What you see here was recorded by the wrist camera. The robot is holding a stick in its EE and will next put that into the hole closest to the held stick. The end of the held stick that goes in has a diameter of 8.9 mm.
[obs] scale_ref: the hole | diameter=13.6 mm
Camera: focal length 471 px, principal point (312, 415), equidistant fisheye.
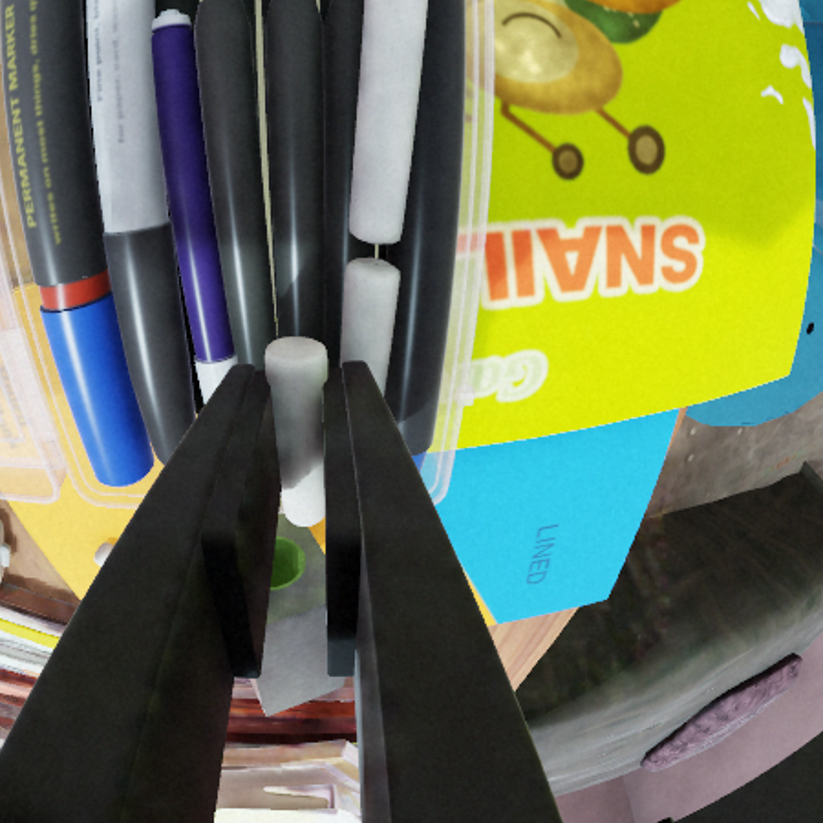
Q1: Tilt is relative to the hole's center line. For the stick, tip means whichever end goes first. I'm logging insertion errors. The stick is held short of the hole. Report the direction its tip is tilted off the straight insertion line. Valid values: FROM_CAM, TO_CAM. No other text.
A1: FROM_CAM

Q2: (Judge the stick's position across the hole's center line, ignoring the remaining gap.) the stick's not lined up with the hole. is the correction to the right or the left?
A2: to the left

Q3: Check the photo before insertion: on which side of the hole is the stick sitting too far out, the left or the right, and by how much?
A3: The right, 8.0 mm

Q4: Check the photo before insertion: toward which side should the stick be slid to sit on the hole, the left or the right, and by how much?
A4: The left, 8.0 mm
